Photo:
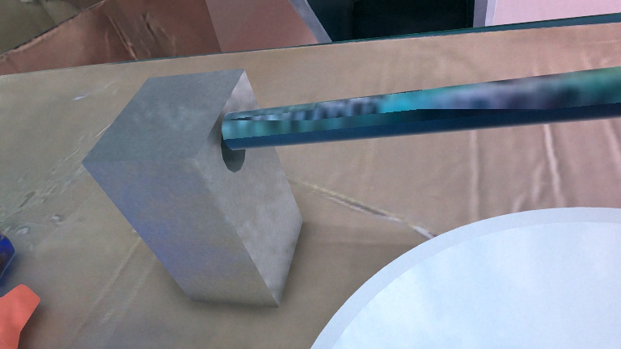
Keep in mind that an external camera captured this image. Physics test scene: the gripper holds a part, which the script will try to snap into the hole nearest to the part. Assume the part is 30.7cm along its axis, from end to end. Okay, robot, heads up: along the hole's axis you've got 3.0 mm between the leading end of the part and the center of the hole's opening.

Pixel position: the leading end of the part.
x=231, y=131
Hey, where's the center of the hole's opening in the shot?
x=233, y=146
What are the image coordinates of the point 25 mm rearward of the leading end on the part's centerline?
x=318, y=122
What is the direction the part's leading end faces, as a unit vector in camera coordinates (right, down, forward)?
[-0.94, 0.06, 0.33]
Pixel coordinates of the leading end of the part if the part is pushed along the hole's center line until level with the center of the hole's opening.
x=221, y=131
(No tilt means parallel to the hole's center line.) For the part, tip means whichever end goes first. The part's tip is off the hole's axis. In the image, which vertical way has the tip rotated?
Down
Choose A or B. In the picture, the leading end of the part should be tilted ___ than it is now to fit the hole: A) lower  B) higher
B
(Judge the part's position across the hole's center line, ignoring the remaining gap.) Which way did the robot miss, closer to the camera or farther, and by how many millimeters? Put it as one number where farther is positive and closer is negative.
-6.7 mm
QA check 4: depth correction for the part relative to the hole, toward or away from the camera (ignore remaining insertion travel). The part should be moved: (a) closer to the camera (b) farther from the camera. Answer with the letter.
b
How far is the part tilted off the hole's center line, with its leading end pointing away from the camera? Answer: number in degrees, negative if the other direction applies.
1
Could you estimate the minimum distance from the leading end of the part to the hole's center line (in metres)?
0.0080
